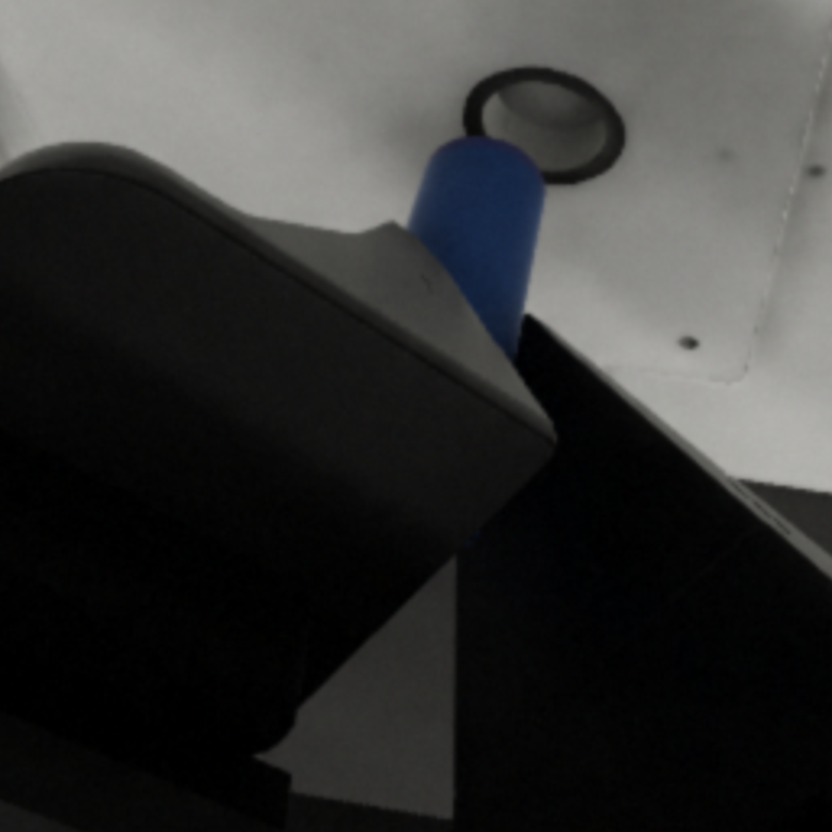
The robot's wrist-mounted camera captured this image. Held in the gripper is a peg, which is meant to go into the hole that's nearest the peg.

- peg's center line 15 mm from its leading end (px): [464, 260]
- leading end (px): [485, 184]
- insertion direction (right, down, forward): [0.17, -0.76, 0.63]
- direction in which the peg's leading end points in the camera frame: [0.11, -0.64, 0.76]
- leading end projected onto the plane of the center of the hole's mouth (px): [498, 138]
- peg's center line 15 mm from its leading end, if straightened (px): [459, 274]
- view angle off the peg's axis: 39°
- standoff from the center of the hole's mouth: 8 mm
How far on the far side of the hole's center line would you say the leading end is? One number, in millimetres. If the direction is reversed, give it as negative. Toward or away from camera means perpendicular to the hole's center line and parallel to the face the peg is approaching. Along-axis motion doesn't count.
4
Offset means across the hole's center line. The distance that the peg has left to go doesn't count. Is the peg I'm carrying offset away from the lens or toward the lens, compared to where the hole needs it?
It's offset away from the lens.
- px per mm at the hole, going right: 7.6
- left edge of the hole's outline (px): [481, 112]
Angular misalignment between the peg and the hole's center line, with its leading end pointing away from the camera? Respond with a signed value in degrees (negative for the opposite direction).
10
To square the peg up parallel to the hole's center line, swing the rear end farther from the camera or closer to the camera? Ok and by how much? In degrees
farther, 10°
